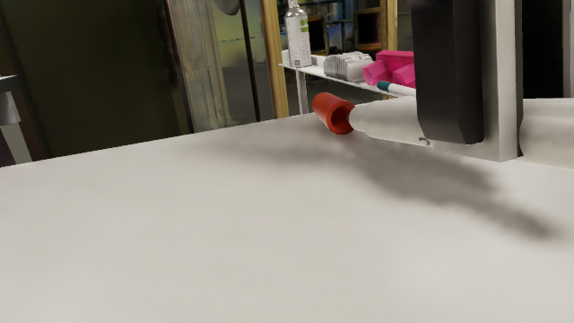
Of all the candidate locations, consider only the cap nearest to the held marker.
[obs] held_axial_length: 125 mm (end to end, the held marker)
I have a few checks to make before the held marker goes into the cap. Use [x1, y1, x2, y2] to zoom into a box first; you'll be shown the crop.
[300, 80, 400, 180]
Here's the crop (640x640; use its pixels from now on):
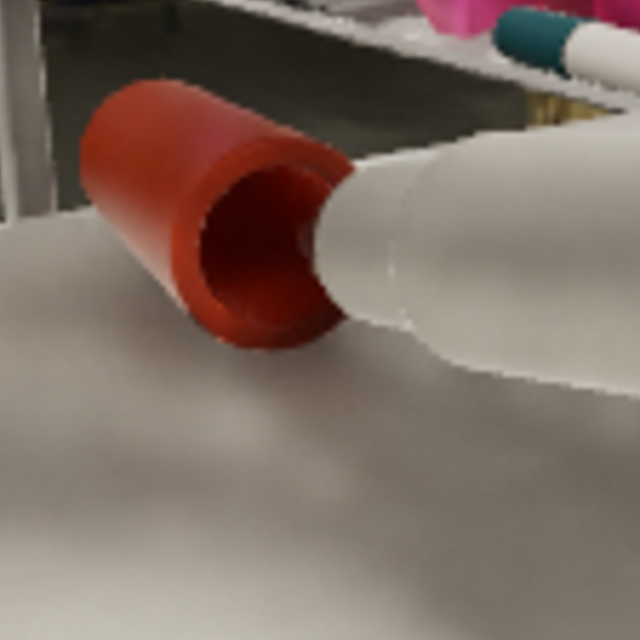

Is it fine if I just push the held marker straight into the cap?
No. Tilt the held marker's rear end 9° left and 10° down in the image, pivoting on its leading end. Then slide it straight in.

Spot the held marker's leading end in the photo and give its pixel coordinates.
(302, 237)

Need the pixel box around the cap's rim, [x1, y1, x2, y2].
[202, 167, 356, 324]

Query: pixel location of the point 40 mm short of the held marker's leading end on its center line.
(621, 261)

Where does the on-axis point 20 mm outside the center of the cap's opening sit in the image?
(370, 313)

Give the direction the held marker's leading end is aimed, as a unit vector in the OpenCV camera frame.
[-0.31, -0.15, 0.94]

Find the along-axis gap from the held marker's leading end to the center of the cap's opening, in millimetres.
3 mm

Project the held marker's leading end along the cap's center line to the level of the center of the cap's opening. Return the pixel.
(291, 229)

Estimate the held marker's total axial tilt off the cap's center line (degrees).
13°
